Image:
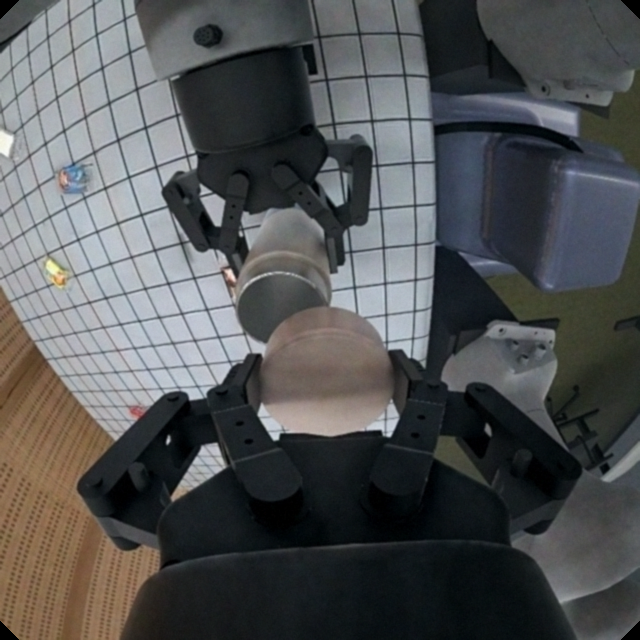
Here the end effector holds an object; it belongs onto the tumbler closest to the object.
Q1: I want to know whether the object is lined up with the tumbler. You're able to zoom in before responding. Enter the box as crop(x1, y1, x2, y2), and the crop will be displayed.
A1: crop(180, 170, 500, 490)
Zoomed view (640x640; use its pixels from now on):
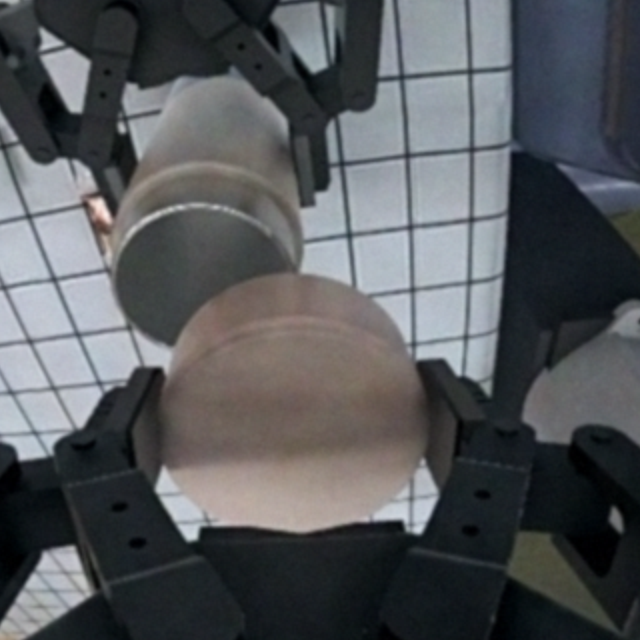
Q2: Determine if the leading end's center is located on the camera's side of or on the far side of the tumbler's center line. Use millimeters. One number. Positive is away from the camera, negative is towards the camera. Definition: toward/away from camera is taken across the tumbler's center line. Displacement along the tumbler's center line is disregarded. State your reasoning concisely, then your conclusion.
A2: Leading end at (290, 384), tumbler at (201, 287)
Gap along the axis ≈ 33.1 mm
Pushed straight on, it lands at (286, 308)
Its miss has a component of 17.9 px away from the camera
Scale that way ≈ 2.68 px/mm
Offset = 17.9 / 2.68 = 6.7 mm
=> 6.7
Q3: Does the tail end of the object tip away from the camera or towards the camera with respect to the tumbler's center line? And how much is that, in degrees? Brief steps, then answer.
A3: Leading end at (290, 384)
20 mm back along its center line: (293, 430)
If it were straight, that would be at (294, 442)
The difference has a component of 10.9 px towards the camera
At about 2.75 px/mm, that's 10.9 / 2.75 = 4.0 mm
Its tail end leans asin(4.0 / 20) = 12° that way, so its leading end points away from the camera
=> towards, 12°
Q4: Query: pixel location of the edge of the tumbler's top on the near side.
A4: (201, 202)
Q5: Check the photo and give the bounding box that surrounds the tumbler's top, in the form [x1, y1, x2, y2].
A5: [109, 203, 297, 358]
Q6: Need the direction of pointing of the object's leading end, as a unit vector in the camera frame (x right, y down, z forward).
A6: [-0.01, -0.42, 0.91]
